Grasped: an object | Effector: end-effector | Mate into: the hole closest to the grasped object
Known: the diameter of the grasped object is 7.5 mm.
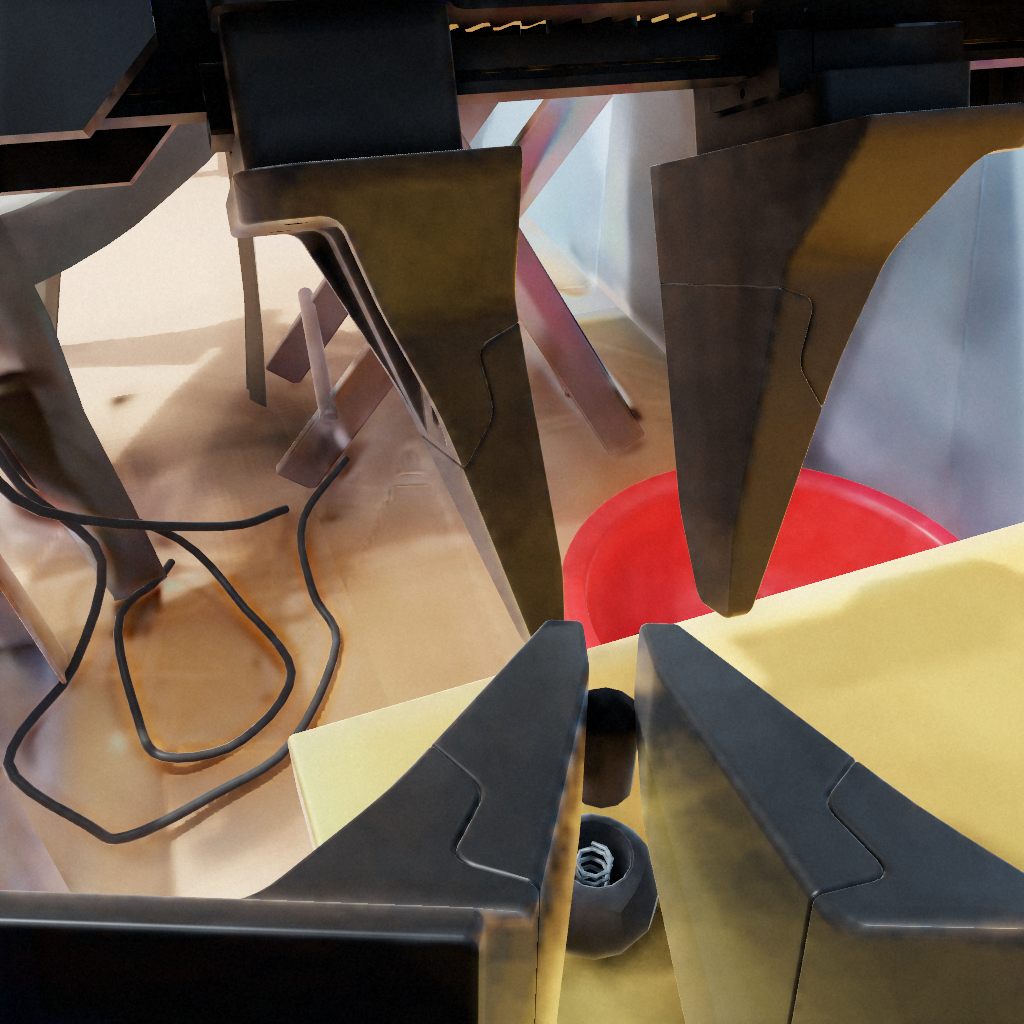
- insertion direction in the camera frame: [-0.01, 0.78, 0.62]
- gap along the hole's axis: 13.7 mm
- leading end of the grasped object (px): [599, 783]
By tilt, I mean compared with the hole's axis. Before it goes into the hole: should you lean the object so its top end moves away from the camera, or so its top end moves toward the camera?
toward
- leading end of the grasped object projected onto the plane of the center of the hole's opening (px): [592, 849]
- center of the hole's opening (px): [595, 853]
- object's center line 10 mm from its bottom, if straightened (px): [605, 729]
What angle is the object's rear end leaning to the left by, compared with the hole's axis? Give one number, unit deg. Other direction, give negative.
0
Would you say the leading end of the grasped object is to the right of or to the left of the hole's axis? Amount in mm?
left, 0.3 mm
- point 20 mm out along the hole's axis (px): [605, 754]
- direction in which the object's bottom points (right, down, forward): [-0.01, 0.82, 0.57]
